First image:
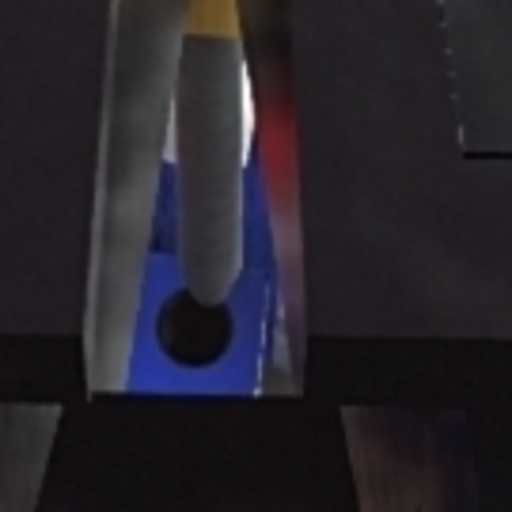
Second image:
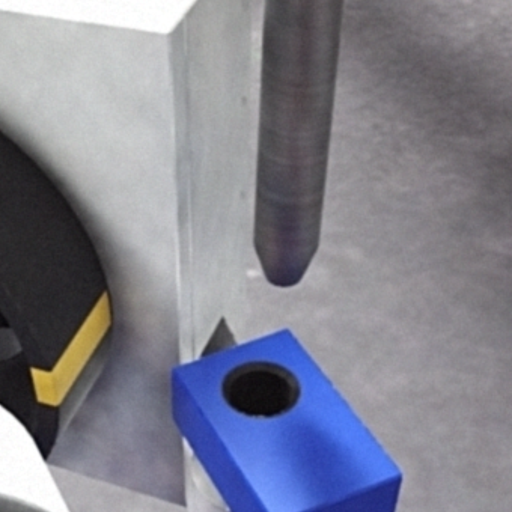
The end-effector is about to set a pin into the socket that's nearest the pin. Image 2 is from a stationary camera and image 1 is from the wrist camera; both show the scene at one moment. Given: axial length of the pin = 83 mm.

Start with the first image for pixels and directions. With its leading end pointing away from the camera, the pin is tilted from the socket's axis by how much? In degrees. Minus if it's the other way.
0
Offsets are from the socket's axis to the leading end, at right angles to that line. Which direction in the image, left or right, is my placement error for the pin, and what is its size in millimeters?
Right, 1.8 mm
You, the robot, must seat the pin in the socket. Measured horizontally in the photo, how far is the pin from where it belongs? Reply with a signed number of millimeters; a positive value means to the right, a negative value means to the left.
+1.8 mm
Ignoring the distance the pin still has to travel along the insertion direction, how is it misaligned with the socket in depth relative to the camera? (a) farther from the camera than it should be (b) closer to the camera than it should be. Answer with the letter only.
b
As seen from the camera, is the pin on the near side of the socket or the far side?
near
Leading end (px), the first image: [209, 287]
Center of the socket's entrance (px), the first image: [194, 327]
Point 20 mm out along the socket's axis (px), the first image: [192, 226]
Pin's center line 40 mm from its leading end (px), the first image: [209, 50]
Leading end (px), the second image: [283, 276]
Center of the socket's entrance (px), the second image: [260, 389]
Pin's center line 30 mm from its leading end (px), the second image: [302, 25]
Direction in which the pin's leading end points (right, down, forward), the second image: [0.09, 0.66, 0.75]
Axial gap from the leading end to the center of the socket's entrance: 14.6 mm
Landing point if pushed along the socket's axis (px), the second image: [276, 367]
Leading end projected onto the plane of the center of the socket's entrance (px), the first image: [210, 359]
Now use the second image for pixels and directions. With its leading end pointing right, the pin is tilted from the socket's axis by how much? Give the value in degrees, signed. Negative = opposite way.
0
